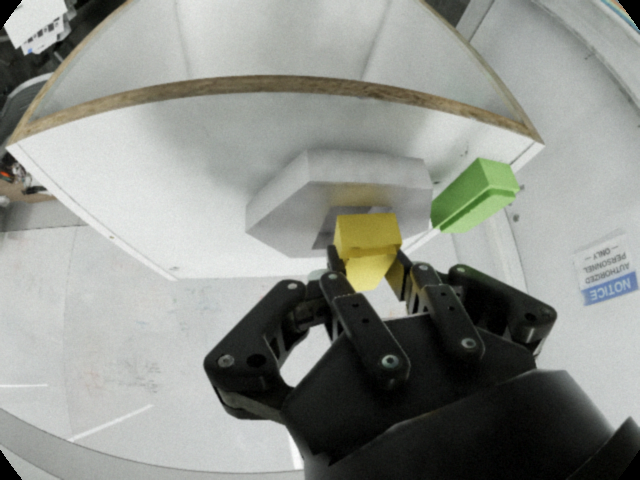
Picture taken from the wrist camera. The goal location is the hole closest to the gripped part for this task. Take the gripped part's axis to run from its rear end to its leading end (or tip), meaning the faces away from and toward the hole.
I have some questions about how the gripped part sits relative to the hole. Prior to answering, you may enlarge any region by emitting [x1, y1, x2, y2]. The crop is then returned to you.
[250, 170, 460, 380]
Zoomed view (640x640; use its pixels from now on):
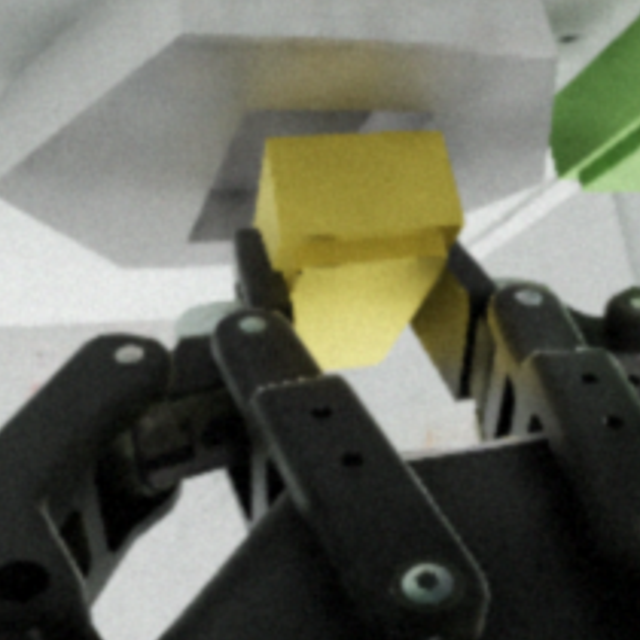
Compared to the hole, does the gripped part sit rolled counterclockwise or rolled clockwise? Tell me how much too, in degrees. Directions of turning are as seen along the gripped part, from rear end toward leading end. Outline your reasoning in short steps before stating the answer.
Across its leading end, its midline runs from [253, 224] to [402, 214]
Matched to the hole, that would run from [255, 219] to [398, 219]
So it's rolled about 8° counterclockwise
Answer: Counterclockwise, 8°
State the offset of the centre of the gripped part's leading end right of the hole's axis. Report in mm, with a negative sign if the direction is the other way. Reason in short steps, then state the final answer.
Leading end at [329, 219], hole at [293, 187]
Gap along the axis ≈ 8.5 mm
Pushed straight in, it lands at [323, 182]
Its miss has a component of 30.2 px right
Scale that way ≈ 4.68 px/mm
Offset = 30.2 / 4.68 = 6.5 mm
Answer: 6.5
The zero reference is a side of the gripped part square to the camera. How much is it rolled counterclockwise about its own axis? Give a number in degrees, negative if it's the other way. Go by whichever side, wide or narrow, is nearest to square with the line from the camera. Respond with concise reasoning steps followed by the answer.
Across its leading end, its midline runs from [253, 224] to [402, 214]
Square to the camera, that would run from [254, 232] to [404, 206]
So it's rolled about 13° clockwise
Answer: -13
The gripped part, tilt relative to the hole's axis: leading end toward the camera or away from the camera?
Away
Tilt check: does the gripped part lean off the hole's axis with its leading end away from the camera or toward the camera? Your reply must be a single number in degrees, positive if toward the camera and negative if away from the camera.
-8
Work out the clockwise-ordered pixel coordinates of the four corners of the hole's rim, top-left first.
[245, 109], [436, 112], [325, 238], [185, 243]
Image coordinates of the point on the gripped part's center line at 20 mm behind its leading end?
[344, 308]
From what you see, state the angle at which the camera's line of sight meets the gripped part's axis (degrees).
63°
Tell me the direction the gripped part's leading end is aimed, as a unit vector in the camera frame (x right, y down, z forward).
[-0.09, -0.88, 0.48]
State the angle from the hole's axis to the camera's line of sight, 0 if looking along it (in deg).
68°
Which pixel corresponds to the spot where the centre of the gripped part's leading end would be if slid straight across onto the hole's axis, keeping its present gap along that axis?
[299, 224]
